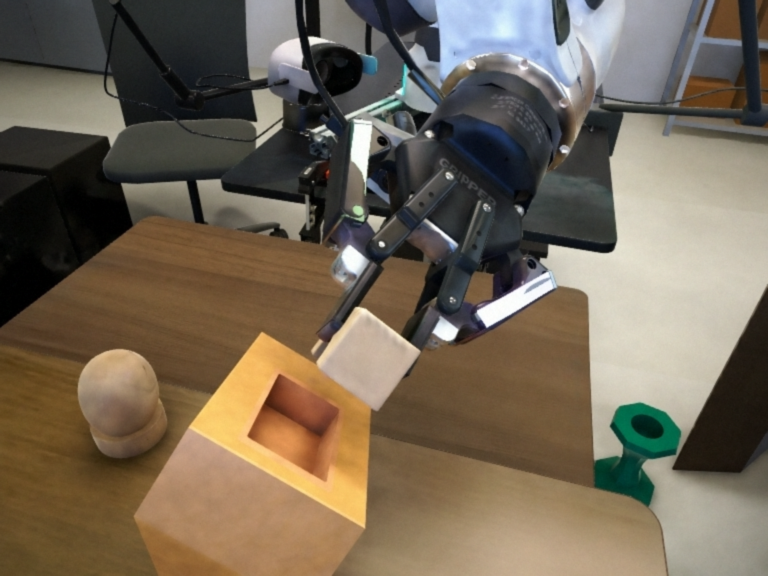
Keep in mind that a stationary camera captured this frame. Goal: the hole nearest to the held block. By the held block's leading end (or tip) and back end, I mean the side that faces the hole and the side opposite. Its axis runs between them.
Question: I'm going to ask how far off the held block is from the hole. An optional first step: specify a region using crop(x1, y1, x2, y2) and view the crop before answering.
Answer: crop(190, 280, 440, 530)
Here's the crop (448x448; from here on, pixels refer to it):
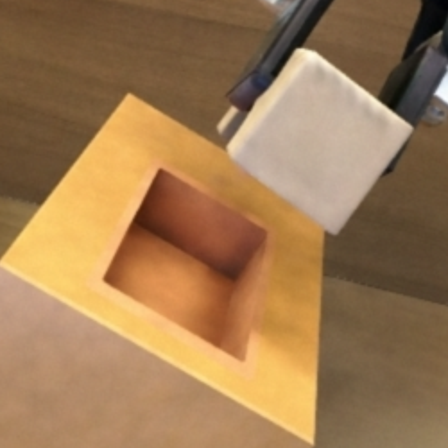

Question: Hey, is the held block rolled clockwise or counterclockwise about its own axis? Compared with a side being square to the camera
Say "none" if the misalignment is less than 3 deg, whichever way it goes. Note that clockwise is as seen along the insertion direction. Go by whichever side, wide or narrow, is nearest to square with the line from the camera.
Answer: counterclockwise

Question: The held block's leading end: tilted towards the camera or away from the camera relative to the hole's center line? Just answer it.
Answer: towards

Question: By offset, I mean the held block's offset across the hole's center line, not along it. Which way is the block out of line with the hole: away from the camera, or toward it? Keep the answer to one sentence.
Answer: It is out of line away from the camera.
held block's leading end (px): (268, 176)
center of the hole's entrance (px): (196, 252)
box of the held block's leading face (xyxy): [214, 127, 336, 237]
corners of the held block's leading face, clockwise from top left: (214, 127), (299, 190), (336, 237), (228, 158)
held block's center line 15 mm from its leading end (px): (305, 126)
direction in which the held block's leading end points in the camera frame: [-0.60, 0.79, -0.11]
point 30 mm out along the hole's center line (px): (263, 150)
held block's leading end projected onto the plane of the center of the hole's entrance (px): (222, 246)
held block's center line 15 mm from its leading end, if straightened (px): (301, 126)
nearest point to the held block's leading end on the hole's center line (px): (244, 179)
